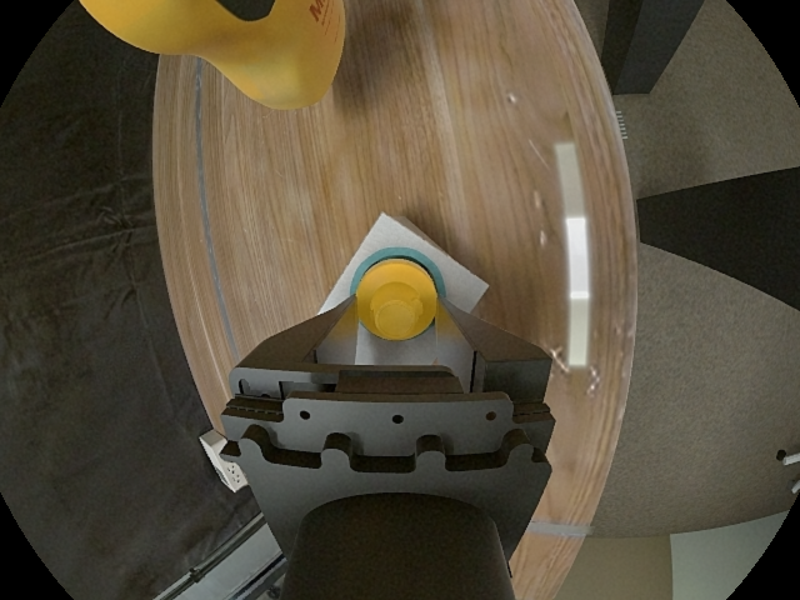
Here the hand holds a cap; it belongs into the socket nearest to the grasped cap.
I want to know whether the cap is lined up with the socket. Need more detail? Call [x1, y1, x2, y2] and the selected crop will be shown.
[320, 220, 460, 360]
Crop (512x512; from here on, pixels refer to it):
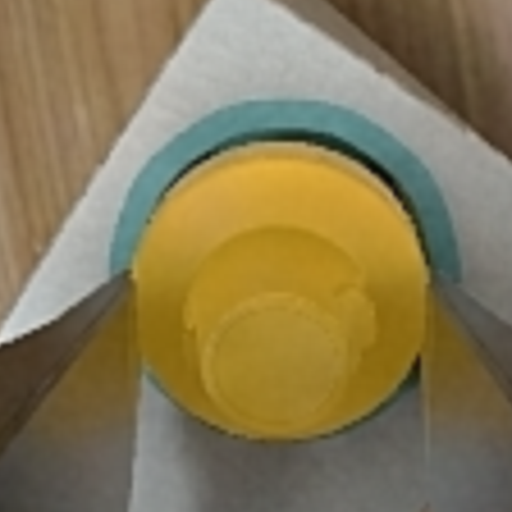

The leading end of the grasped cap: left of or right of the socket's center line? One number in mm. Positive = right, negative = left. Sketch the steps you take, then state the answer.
Leading end at (279, 281), socket at (284, 275)
Gap along the axis ≈ 3.2 mm
Pushed straight in, it lands at (279, 277)
Its miss has a component of 5.0 px left
Scale that way ≈ 6.97 px/mm
Offset = 5.0 / 6.97 = 0.7 mm
Answer: -0.7

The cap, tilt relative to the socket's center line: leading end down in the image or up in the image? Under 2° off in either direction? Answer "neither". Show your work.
Leading end at (279, 281)
30 mm back along its center line: (276, 365)
If it were straight, that would be at (281, 330)
The difference has a component of 35.6 px down in the image
At about 8.44 px/mm, that's 35.6 / 8.44 = 4.2 mm
Its tail end leans asin(4.2 / 30) = 8° that way, so its leading end points up in the image
Answer: up
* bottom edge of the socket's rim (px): (284, 416)
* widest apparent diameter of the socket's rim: 293 px
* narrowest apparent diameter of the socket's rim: 285 px
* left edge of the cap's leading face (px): (137, 281)
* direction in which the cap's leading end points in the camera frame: [0.00, -0.33, 0.94]
